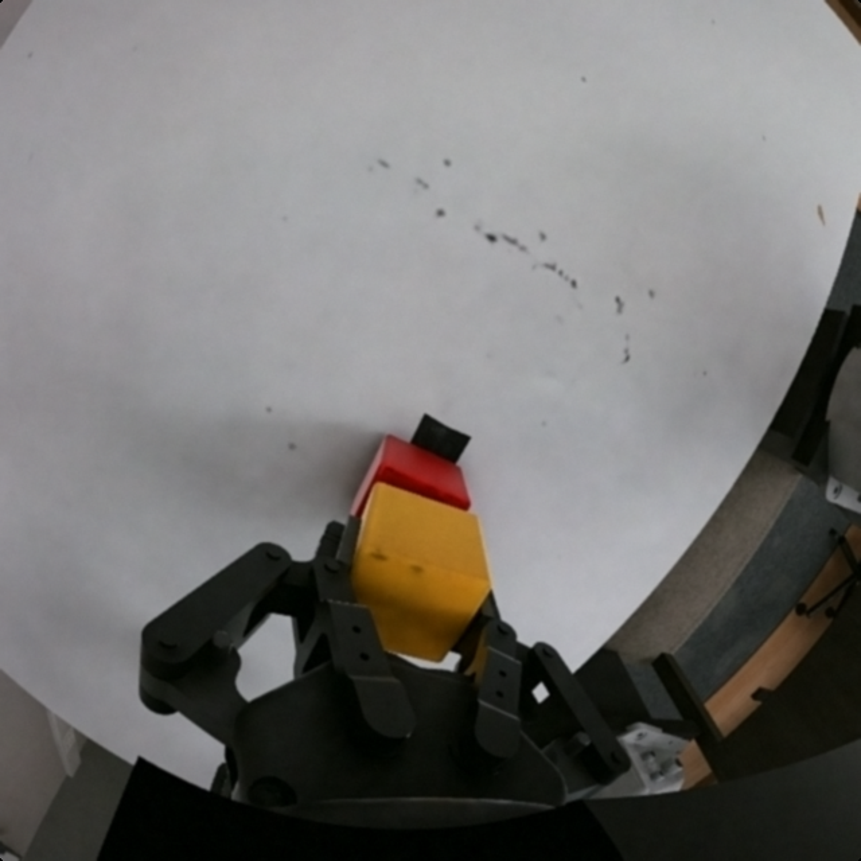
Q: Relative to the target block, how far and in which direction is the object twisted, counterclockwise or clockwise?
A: It's twisted 5° counterclockwise.
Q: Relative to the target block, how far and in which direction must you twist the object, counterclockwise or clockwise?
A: Twist it 5° clockwise.
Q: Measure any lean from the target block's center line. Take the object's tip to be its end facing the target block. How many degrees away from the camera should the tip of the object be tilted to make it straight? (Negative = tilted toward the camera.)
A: 4°
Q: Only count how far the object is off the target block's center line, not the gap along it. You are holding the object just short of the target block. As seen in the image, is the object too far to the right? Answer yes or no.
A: Yes
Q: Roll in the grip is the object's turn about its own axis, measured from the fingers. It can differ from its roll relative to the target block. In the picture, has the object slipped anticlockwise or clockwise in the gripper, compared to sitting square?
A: anticlockwise
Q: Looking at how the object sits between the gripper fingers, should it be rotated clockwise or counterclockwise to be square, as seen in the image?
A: Clockwise
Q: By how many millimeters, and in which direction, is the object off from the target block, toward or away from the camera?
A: 1 mm away from the camera
